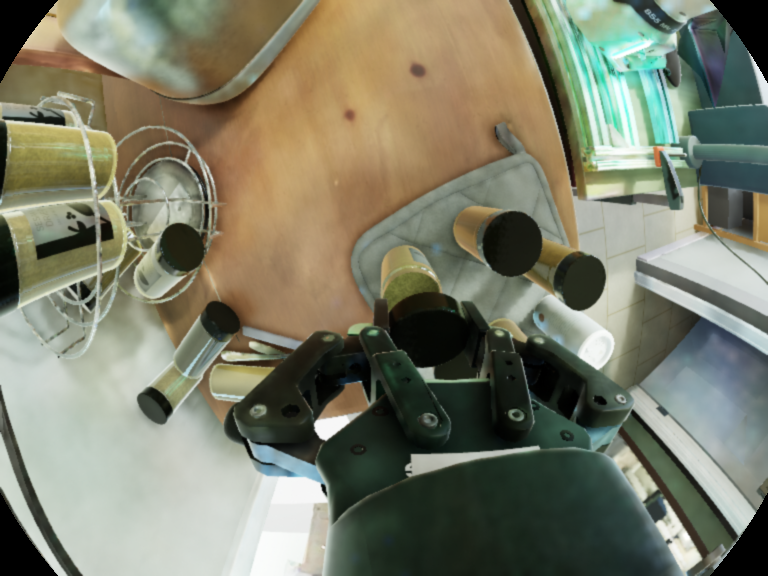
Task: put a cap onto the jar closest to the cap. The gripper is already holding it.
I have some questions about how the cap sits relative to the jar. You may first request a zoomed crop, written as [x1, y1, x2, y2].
[370, 240, 510, 380]
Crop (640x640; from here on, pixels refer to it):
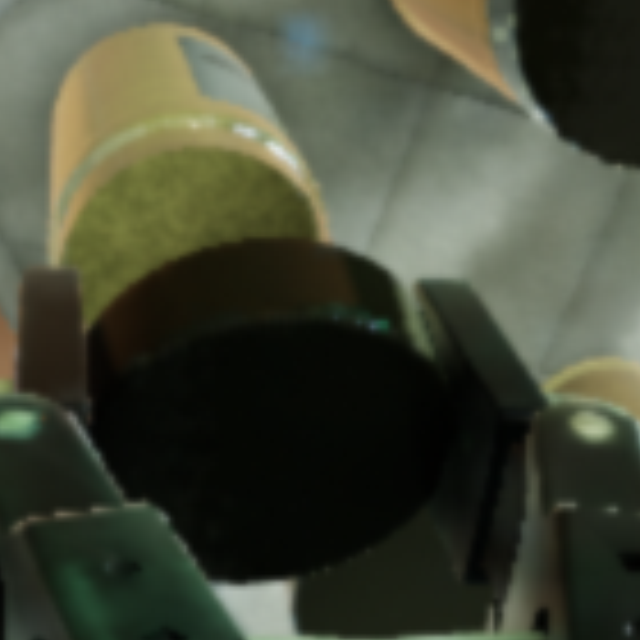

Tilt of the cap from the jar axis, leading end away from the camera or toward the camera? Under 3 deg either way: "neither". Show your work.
If it were straight, the cap would be seen about 26° from end-on
It's seen about 44° from end-on
Its back end leans 44 - 26 = 18° away from the camera, so its leading end points toward the camera
Answer: toward

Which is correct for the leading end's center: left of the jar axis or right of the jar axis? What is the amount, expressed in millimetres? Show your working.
Leading end at (252, 383), jar at (193, 261)
Gap along the axis ≈ 42.9 mm
Pushed straight on, it lands at (218, 259)
Its miss has a component of 24.8 px right
Scale that way ≈ 6.75 px/mm
Offset = 24.8 / 6.75 = 3.7 mm
Answer: right, 3.7 mm

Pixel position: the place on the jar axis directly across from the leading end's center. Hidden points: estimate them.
(221, 385)

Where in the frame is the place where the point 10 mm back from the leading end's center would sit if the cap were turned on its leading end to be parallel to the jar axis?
(263, 421)
